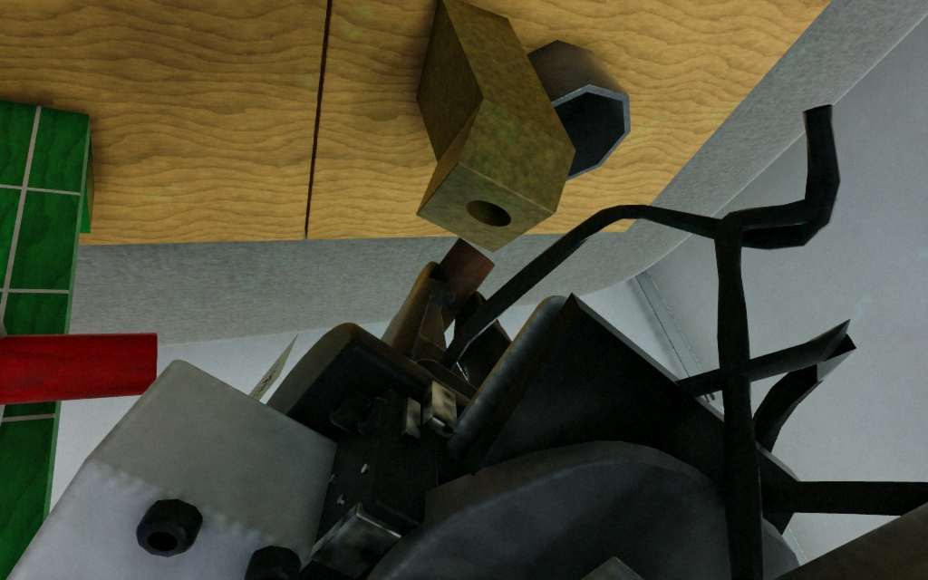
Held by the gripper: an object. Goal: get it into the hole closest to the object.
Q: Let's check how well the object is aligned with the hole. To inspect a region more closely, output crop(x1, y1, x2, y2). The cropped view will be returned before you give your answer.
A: crop(430, 160, 570, 300)
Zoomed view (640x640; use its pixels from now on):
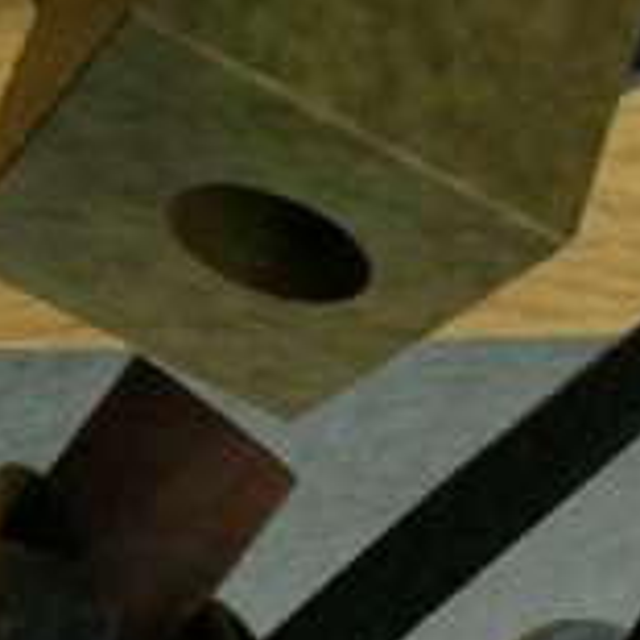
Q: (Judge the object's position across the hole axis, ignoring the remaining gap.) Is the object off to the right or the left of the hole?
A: It's off to the right.
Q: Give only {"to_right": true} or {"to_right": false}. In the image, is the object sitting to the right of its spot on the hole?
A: {"to_right": true}
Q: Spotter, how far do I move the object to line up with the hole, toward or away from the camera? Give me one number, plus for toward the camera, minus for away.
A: -5 mm
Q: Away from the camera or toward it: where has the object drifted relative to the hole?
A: Toward it
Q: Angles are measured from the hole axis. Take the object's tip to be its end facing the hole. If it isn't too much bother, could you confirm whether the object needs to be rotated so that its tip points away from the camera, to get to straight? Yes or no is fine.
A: Yes
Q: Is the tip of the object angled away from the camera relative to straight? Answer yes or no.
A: no
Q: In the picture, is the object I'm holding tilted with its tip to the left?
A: No
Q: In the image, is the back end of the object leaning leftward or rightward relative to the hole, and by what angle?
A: Leftward, 17°
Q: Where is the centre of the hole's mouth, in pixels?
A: (268, 245)
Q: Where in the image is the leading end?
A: (219, 416)
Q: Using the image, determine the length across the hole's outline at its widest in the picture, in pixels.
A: 216 px
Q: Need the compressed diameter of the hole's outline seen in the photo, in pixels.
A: 97 px
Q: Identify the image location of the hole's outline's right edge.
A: (369, 283)
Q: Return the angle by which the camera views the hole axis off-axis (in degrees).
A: 64°
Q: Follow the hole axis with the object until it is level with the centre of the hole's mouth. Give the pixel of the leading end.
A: (291, 219)
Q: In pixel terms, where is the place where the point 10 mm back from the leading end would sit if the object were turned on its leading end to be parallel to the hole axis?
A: (173, 541)
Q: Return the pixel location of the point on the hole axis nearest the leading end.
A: (197, 437)
